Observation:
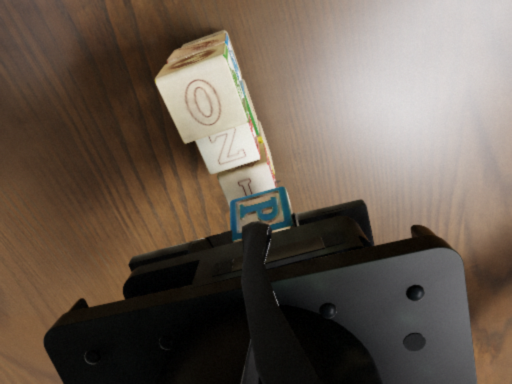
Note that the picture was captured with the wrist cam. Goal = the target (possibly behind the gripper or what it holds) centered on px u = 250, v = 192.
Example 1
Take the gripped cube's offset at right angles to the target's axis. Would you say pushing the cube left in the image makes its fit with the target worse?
No
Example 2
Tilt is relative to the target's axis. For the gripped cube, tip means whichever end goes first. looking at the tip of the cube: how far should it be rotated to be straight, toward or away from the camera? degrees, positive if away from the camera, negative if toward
+8°
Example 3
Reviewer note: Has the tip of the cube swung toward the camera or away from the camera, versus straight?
The tip has swung 8° toward the camera.
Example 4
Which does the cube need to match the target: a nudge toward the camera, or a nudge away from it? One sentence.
It needs a nudge toward the camera.
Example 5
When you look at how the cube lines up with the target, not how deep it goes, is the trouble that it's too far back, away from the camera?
Yes
